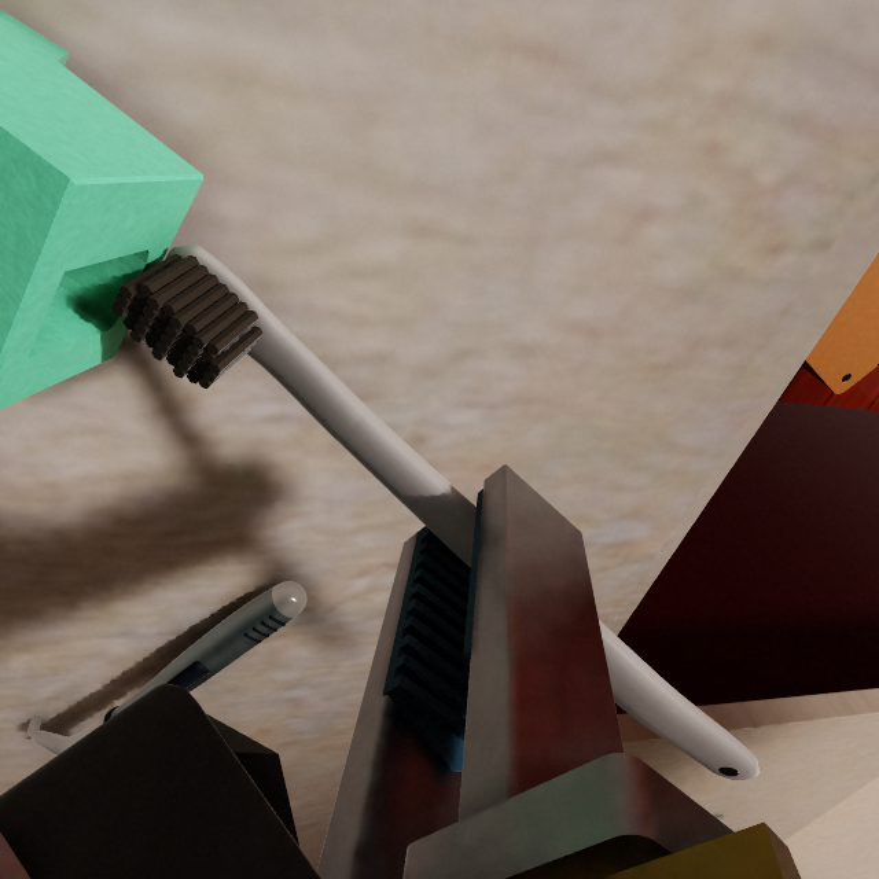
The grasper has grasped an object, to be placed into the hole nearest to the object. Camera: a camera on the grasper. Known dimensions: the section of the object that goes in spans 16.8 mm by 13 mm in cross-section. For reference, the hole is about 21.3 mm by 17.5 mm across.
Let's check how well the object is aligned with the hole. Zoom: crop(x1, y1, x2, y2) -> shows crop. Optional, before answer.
crop(0, 40, 540, 580)
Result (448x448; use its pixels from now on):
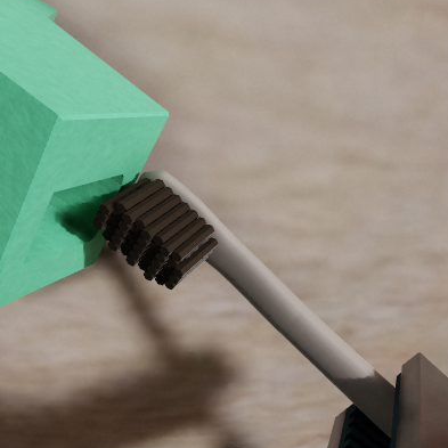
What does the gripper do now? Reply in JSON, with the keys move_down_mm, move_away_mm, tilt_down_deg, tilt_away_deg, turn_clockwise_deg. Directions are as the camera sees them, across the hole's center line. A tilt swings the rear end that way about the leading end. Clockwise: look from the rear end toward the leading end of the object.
{"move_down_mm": 9.0, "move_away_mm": -4.3, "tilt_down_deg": -5, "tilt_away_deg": -6, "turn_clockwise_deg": 19}
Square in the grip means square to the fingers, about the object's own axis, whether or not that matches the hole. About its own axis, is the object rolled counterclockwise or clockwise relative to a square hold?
Counterclockwise
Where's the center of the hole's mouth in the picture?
(78, 217)
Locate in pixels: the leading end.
(120, 190)
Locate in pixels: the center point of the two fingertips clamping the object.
(407, 416)
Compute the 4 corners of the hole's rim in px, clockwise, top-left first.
(54, 189), (127, 173), (95, 238), (21, 267)
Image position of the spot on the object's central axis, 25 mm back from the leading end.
(216, 275)
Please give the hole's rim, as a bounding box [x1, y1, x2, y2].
[21, 173, 127, 267]
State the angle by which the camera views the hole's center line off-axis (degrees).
68
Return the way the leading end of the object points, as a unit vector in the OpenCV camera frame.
[-0.71, -0.66, -0.23]
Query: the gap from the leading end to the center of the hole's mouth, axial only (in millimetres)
1.2
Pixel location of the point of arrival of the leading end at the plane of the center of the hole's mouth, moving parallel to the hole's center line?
(115, 187)
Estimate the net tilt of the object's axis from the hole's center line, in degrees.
8
